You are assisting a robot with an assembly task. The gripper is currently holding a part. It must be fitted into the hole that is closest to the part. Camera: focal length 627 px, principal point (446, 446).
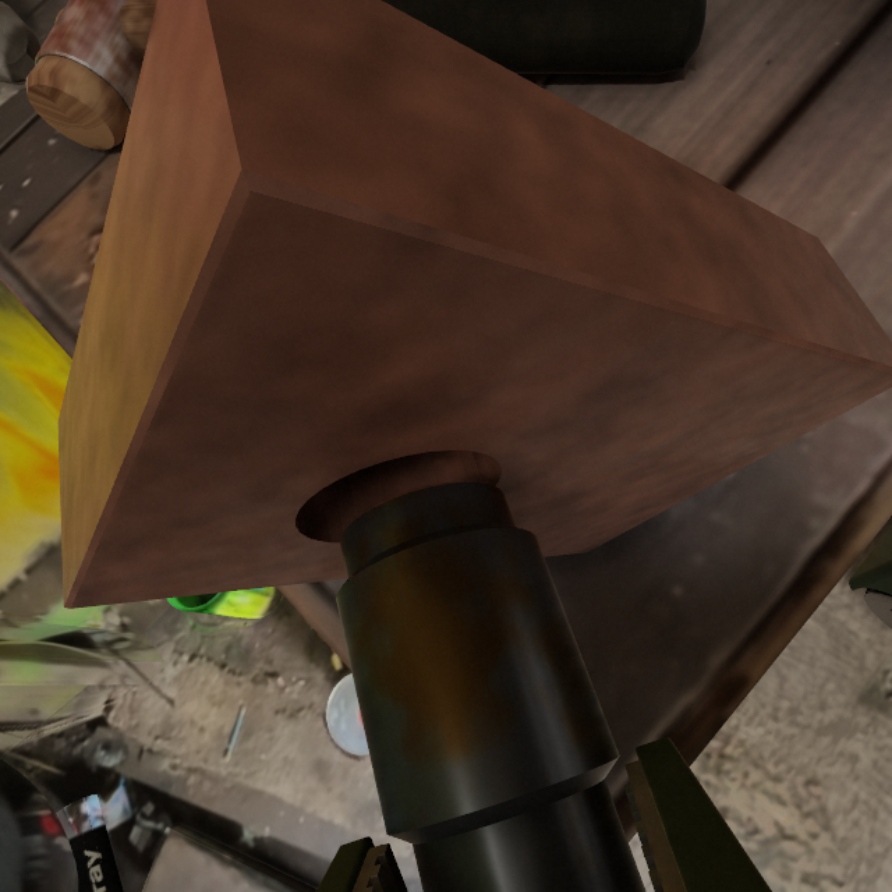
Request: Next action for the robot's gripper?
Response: Tilt the part's tail end 2 degrees away from the camera, pivoting on its leading end. Shift the part 3 mm left and 2 mm away from the camera. Then slide it straight in.

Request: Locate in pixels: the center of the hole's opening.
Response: (401, 501)

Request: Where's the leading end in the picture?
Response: (421, 512)

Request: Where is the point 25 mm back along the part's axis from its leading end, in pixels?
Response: (464, 658)

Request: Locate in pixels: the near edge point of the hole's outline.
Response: (388, 460)

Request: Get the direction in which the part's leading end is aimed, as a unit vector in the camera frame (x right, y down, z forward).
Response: [-0.29, -0.85, 0.44]

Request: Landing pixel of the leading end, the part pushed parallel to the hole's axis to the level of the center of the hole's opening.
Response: (415, 494)
